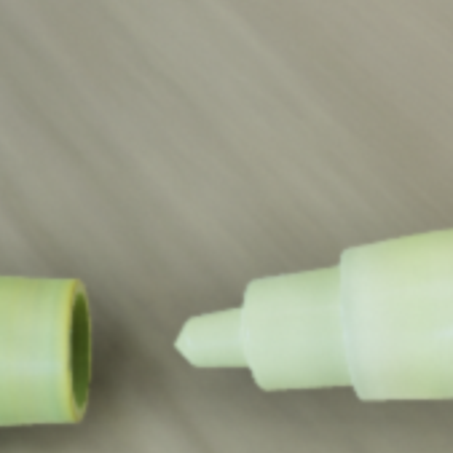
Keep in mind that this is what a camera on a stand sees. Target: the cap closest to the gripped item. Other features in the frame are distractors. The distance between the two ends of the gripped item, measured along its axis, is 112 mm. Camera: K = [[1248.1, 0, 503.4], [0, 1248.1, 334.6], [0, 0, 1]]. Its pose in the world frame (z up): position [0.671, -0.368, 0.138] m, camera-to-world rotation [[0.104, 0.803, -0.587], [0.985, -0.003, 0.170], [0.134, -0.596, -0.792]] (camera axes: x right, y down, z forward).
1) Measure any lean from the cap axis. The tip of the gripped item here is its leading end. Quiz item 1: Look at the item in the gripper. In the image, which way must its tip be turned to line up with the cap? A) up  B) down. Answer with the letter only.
A
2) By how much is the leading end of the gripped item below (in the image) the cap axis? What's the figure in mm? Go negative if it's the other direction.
-1
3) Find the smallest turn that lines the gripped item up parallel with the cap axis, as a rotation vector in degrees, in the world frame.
[-13, 0, 2]
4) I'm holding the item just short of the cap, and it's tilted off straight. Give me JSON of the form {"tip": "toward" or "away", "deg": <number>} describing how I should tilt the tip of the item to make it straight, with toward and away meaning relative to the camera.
{"tip": "toward", "deg": 12}
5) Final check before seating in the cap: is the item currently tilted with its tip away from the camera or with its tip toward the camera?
It is tilted with its tip 12° away from the camera.
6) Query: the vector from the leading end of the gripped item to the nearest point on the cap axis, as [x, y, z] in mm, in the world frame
[-3.7, 0.0, -6.1]
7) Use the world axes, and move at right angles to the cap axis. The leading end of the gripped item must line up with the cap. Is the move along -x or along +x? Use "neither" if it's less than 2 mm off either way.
-x
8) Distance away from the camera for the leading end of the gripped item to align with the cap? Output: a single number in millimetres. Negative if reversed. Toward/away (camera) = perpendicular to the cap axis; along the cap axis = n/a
7
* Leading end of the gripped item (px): (174, 344)
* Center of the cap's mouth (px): (80, 350)
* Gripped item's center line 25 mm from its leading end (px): (408, 318)
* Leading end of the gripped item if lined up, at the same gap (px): (180, 350)
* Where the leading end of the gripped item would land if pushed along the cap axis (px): (68, 345)
